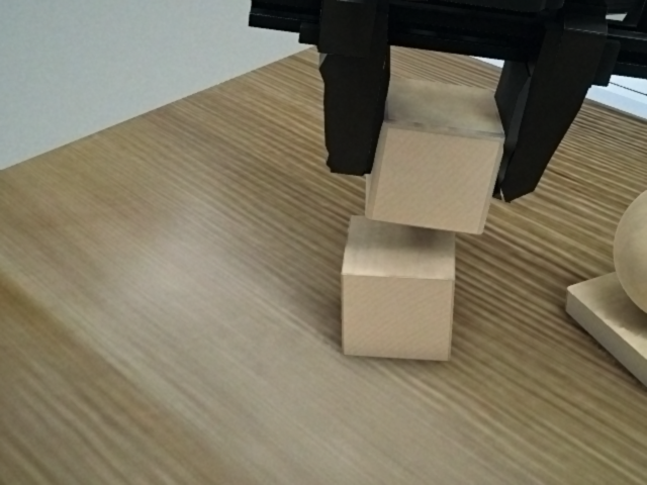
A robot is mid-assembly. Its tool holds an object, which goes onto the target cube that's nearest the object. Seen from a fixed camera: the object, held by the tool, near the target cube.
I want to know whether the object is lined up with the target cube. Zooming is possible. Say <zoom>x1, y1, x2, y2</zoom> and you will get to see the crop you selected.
<zoom>300, 50, 610, 360</zoom>
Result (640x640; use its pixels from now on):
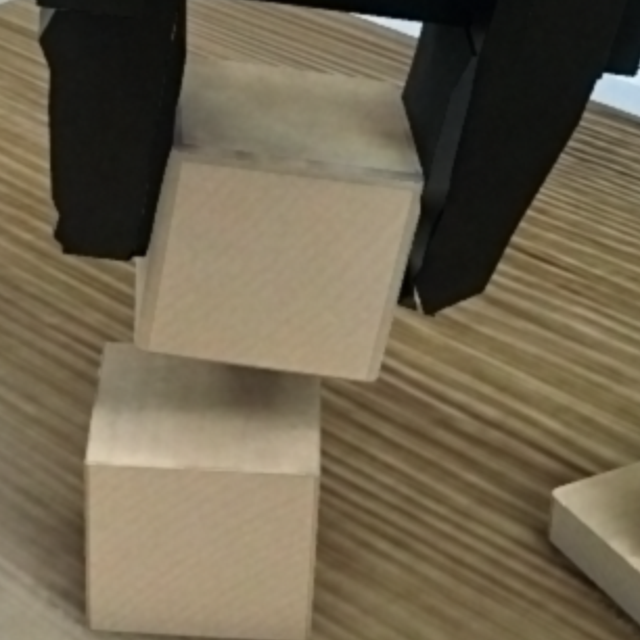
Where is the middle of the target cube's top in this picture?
(206, 403)
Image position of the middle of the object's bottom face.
(250, 307)
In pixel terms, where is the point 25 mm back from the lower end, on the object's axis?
(285, 137)
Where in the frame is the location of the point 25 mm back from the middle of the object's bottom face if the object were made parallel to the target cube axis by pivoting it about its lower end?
(257, 138)
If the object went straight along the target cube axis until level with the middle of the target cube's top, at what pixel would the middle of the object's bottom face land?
(247, 379)
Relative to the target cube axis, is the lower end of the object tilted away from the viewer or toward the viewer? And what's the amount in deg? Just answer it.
toward, 2 degrees
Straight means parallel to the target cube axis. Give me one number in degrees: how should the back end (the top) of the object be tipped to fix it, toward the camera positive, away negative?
+2°
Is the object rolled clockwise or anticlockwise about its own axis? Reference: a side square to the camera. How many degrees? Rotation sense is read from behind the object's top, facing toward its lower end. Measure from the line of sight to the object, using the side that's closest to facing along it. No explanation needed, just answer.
anticlockwise, 7 degrees
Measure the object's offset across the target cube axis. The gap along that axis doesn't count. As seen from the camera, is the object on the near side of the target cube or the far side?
far
